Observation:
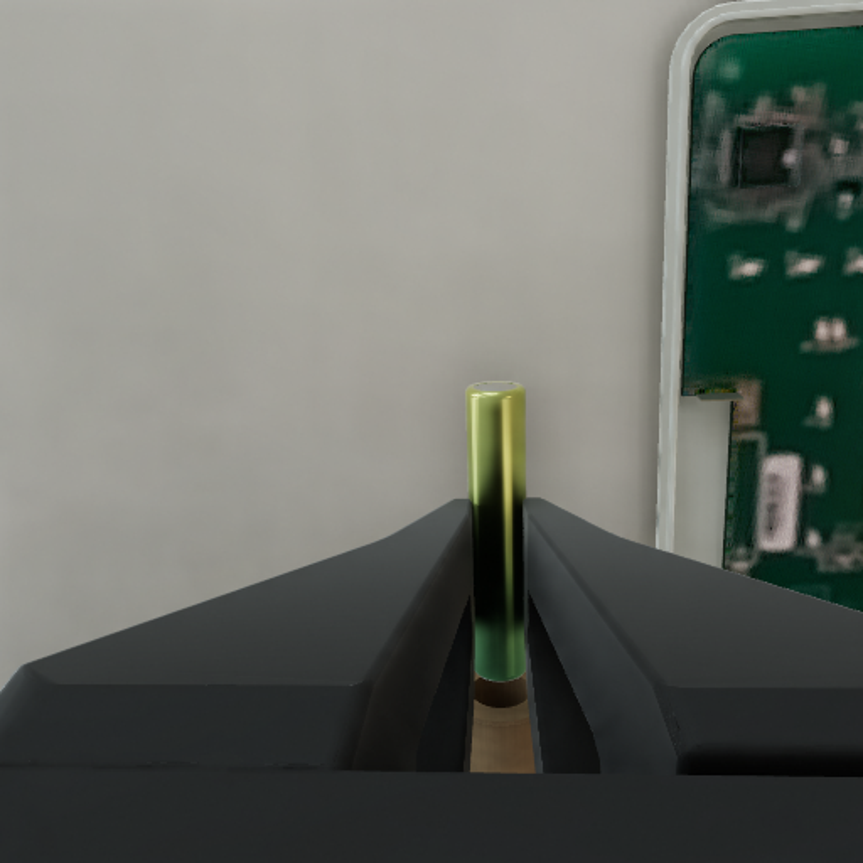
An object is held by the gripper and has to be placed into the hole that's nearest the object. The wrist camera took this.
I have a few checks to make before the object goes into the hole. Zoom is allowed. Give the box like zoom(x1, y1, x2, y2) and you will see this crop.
zoom(330, 470, 680, 820)
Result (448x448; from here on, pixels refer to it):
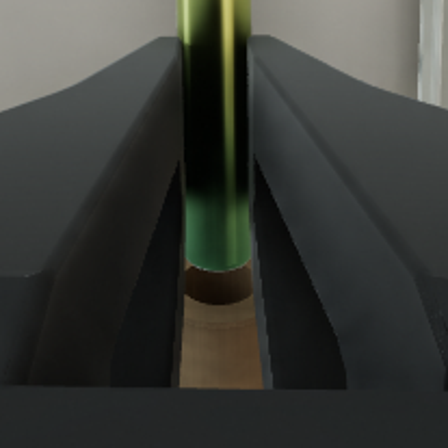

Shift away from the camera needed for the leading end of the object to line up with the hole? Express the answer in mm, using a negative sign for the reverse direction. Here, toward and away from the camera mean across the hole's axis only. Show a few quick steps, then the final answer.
Leading end at (218, 260), hole at (218, 281)
Gap along the axis ≈ 6.2 mm
Pushed straight in, it lands at (219, 309)
Its miss has a component of 27.4 px nearer to the camera
Scale that way ≈ 5.28 px/mm
Offset = 27.4 / 5.28 = 5.2 mm
Final answer: 5.2

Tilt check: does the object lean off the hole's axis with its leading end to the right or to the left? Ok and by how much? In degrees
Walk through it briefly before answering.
Leading end at (218, 260)
20 mm back along its center line: (215, 91)
If it were straight, that would be at (212, 94)
The difference has a component of 2.7 px to the right
At about 9.56 px/mm, that's 2.7 / 9.56 = 0.3 mm
Its back end leans asin(0.3 / 20) = 1° that way, so its leading end points to the left
Final answer: Left, 1°

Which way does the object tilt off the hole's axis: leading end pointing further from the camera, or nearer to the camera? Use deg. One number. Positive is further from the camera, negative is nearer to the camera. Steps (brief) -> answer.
Leading end at (218, 260)
20 mm back along its center line: (215, 91)
If it were straight, that would be at (212, 94)
The difference has a component of 2.5 px further from the camera
At about 4.0 px/mm, that's 2.5 / 4.0 = 0.6 mm
Its back end leans asin(0.6 / 20) = 2° that way, so its leading end points nearer to the camera
Final answer: -2
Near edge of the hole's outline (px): (219, 305)
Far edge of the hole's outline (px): (218, 259)
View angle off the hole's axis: 56°
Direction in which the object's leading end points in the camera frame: [0.04, 0.97, 0.26]
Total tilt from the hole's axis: 2°
